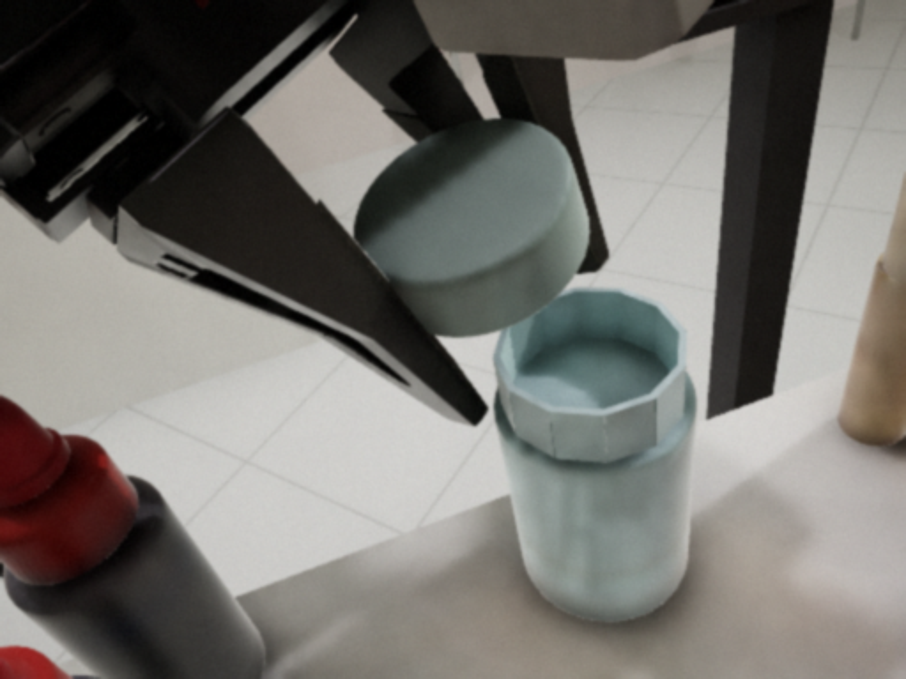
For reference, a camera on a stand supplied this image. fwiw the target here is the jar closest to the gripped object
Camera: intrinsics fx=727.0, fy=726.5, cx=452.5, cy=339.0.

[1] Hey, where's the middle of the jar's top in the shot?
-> [588, 344]
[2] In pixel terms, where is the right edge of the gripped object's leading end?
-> [590, 223]
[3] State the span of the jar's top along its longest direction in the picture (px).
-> 193
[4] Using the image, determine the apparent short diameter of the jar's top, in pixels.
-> 127
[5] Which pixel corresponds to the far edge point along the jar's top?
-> [576, 287]
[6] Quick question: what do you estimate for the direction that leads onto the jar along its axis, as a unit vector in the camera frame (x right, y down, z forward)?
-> [0.17, 0.75, 0.64]
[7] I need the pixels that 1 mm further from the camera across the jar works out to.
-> 3.6
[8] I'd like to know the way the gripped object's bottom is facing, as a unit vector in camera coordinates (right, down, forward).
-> [0.35, 0.56, 0.75]
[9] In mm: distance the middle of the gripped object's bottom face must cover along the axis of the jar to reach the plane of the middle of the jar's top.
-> 13.5 mm
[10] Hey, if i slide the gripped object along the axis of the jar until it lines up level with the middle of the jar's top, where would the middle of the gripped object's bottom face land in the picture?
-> [493, 306]
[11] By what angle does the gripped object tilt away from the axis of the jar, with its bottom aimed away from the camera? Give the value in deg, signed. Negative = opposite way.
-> 11.8
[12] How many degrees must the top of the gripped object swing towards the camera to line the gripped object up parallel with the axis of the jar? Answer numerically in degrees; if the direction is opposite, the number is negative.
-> -11.8
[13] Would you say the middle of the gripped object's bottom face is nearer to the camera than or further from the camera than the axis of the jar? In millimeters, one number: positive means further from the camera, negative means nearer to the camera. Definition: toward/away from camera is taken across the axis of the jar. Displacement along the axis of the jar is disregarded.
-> 15.4
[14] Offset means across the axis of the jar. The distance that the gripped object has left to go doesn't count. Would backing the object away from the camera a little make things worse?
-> Yes
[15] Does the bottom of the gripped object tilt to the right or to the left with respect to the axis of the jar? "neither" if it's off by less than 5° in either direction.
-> right
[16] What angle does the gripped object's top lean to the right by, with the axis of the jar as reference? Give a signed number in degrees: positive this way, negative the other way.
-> -10.5
